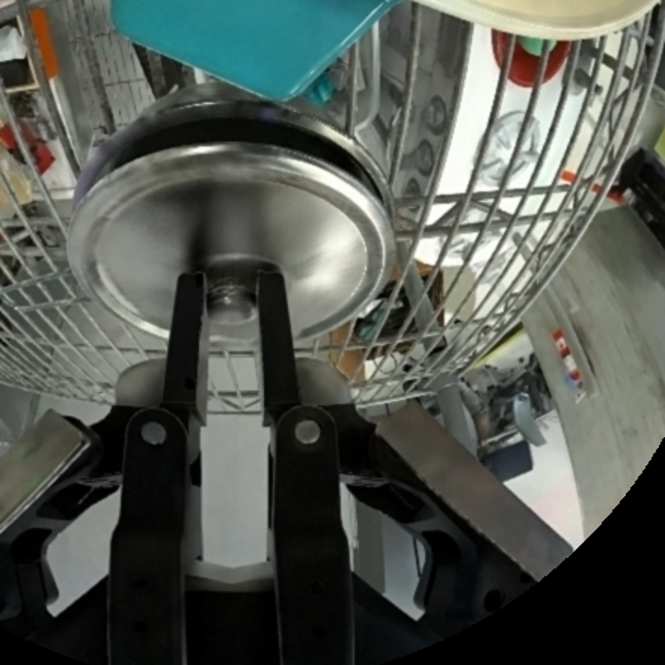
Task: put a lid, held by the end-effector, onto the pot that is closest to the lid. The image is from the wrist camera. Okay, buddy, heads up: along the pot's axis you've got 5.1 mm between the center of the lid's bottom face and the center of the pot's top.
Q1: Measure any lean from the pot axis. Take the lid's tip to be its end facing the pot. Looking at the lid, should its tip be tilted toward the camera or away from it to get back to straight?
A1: away
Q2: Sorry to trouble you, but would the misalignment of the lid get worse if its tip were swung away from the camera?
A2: No
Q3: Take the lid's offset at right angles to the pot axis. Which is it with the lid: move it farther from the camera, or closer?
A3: Move it closer to the camera, 6 mm.
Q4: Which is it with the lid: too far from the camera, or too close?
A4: Too far from the camera, 6 mm.
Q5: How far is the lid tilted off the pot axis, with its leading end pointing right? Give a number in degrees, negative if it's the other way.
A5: -1
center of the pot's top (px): (233, 258)
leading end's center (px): (231, 283)
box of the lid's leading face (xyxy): [67, 140, 395, 347]
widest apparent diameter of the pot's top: 326 px
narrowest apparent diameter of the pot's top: 230 px
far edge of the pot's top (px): (230, 334)
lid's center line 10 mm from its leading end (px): (230, 312)
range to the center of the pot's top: 10.1 cm
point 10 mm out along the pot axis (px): (232, 285)
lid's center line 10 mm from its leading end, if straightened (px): (230, 311)
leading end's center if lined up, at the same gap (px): (233, 271)
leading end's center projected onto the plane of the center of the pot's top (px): (231, 269)
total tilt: 2 deg
